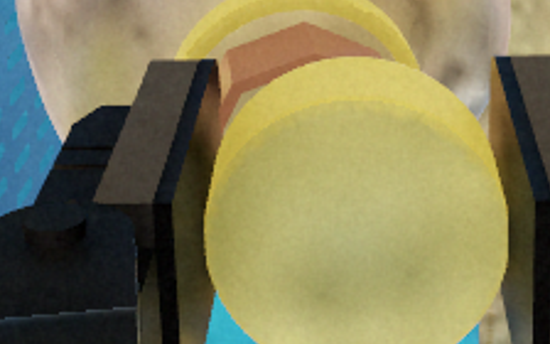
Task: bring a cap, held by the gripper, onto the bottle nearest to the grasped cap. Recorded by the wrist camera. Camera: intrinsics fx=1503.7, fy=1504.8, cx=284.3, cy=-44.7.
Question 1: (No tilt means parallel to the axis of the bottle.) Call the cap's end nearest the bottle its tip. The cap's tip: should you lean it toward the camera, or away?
toward

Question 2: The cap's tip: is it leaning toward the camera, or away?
away

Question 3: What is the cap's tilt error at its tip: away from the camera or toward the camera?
The tip is off by 4° away from the camera.

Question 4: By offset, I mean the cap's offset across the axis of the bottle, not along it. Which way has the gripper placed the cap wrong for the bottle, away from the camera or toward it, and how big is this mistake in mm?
Away from the camera, 1.7 mm.

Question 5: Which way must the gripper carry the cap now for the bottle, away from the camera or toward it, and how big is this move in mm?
Toward the camera, 1.7 mm.

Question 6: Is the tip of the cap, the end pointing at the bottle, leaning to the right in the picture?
Yes

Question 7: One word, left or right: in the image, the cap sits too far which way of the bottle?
right

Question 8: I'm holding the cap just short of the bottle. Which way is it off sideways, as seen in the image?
Right.

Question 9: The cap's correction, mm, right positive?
-3.8 mm
